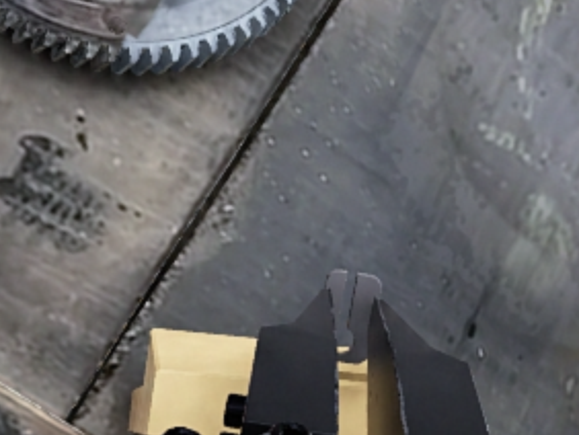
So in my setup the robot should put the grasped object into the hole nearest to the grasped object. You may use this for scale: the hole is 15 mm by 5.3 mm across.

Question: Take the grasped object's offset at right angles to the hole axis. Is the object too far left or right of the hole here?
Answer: left

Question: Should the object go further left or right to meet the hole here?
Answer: right

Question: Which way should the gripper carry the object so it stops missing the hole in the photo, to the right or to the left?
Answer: It should carry it to the right.

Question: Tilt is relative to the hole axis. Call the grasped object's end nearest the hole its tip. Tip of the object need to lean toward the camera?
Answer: Yes

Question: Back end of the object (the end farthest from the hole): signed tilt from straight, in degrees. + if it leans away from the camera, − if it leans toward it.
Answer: -4°

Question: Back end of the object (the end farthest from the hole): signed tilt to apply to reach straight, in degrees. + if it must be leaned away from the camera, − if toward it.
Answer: 4°

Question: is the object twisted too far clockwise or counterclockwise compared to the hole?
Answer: clockwise
